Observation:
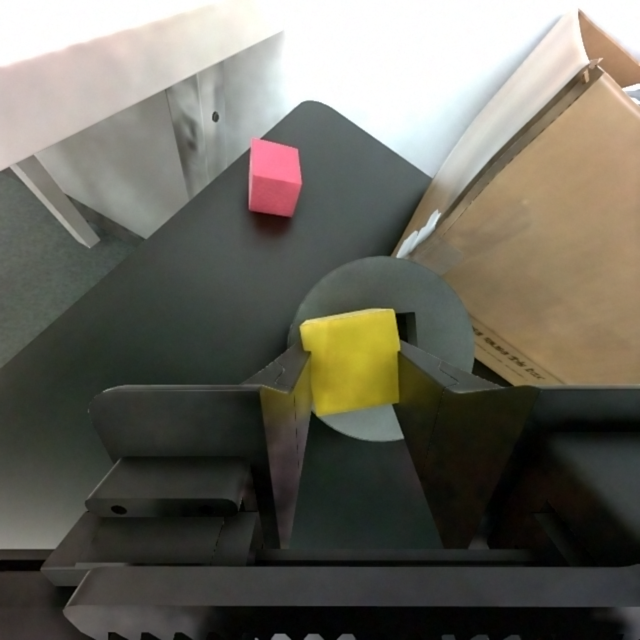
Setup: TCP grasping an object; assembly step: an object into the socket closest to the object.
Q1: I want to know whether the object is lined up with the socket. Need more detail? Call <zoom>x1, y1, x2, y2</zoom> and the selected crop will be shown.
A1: <zoom>220, 210, 510, 500</zoom>
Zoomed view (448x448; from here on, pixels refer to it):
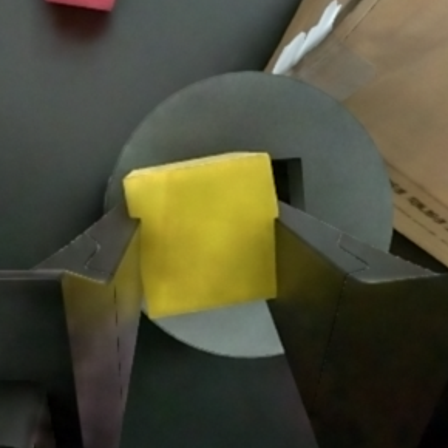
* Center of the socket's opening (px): (250, 217)
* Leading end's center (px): (192, 212)
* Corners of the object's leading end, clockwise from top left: (131, 170), (236, 151), (253, 253), (150, 271)
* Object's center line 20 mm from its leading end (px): (199, 224)
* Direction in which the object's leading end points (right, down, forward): [0.01, -0.06, 1.00]
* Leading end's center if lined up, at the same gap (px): (250, 217)
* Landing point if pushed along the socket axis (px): (192, 211)
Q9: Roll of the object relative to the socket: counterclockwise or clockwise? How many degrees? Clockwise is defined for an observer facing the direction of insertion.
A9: 5° counterclockwise
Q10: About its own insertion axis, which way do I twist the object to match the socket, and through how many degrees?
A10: Clockwise, through 5 degrees.
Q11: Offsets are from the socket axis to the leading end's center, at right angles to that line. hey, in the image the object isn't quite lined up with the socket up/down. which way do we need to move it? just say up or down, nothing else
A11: down
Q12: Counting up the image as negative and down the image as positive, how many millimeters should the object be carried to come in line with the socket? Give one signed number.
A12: +2 mm
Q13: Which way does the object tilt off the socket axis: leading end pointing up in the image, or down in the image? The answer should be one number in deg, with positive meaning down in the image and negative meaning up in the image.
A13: -1
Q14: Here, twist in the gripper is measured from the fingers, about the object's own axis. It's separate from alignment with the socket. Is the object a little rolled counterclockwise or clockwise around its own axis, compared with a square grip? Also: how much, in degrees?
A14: 10° counterclockwise
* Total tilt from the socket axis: 1°
